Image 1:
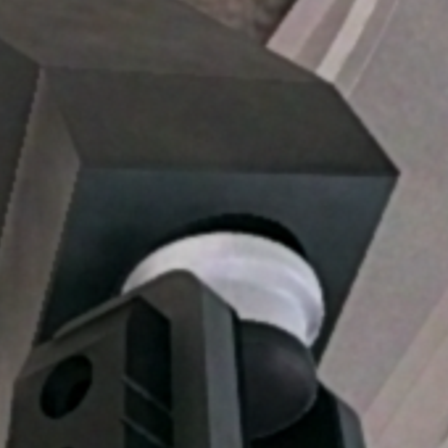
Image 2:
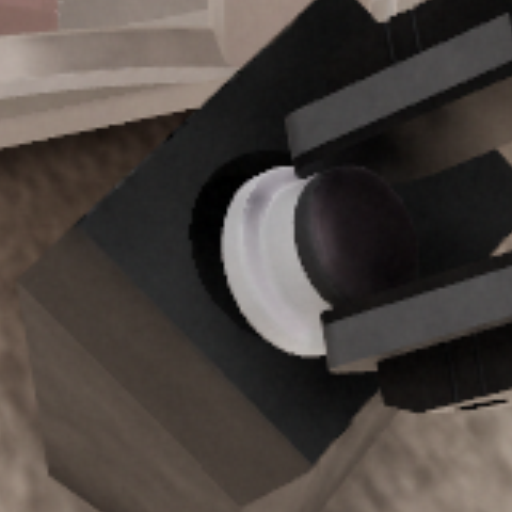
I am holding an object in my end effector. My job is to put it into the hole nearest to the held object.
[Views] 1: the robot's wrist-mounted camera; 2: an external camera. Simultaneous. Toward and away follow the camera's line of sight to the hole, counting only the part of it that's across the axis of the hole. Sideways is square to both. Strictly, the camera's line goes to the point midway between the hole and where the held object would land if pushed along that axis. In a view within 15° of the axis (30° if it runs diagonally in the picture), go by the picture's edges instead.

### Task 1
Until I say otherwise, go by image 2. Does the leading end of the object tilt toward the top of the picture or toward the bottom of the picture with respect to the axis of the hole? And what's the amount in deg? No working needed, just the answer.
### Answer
Up, 11 deg
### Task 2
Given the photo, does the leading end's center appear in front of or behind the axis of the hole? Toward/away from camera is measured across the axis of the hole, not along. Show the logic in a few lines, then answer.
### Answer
Image 2: leading end at (290, 265), hole at (286, 247)
Image 1: leading end at (219, 296), hole at (209, 297)
Let g be the gap along the axis, d the offset away from image 2's camera, and s the offset downward in image 2
s ≈ 2.1 mm
In image 2 it looks -0.9 mm out along the axis: 0.55 g + 0.84 d - 0.01 s = -0.9
In image 1 it looks 1.1 mm across the axis (right is positive): -0.68 d - 0.73 s = 1.1
Solving: g = 4.3 mm, d = -3.9 mm
Final answer: In front
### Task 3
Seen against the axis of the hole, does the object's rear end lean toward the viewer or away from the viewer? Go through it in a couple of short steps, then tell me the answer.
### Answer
Leading end at (290, 265)
10 mm back along its center line: (348, 243)
If it were straight, that would be at (328, 237)
The difference has a component of 14.7 px away from the viewer
At about 7.06 px/mm, that's 14.7 / 7.06 = 2.1 mm
Its rear end leans asin(2.1 / 10) = 12° that way, so its leading end points toward the viewer
Final answer: Away
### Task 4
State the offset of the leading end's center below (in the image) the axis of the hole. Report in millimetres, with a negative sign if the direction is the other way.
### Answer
+2.1
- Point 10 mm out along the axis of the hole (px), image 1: (238, 357)
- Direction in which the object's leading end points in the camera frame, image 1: [-0.02, -0.64, 0.77]
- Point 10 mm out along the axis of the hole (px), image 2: (323, 219)
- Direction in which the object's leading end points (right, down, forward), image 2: [-0.73, 0.27, 0.63]
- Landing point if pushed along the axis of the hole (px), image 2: (275, 276)
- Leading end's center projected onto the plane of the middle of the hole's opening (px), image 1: (207, 271)
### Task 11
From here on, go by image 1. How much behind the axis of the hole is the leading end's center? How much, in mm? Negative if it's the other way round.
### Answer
-4.2
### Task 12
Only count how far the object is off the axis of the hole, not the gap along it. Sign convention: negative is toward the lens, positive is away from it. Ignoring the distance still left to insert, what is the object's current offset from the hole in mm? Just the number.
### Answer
-4.2
